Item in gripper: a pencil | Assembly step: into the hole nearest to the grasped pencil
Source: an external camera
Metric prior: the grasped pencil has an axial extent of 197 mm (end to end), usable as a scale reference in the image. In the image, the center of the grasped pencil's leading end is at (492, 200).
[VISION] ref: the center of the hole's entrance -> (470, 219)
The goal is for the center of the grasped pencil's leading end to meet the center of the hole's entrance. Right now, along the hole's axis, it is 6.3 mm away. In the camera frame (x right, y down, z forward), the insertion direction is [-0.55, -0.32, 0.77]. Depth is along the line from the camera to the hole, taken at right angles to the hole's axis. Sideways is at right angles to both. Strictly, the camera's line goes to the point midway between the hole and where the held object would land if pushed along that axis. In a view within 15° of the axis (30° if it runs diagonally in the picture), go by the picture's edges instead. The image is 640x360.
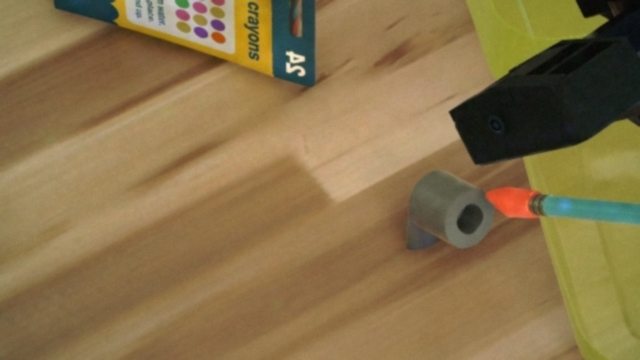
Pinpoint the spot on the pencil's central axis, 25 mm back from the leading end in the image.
(539, 204)
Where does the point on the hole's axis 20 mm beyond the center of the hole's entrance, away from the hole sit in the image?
(503, 237)
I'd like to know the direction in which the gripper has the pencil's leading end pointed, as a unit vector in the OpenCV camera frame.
[-0.61, -0.06, 0.79]
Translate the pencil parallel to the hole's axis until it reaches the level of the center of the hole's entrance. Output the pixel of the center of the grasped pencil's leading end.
(482, 194)
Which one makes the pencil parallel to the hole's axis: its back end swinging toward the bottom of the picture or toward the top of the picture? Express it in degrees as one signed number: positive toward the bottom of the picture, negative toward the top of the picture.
15
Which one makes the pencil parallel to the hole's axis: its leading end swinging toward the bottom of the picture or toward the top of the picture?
Up
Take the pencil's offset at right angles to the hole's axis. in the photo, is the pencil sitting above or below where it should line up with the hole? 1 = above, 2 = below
1
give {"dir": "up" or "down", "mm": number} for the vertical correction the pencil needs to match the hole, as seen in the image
{"dir": "down", "mm": 10.0}
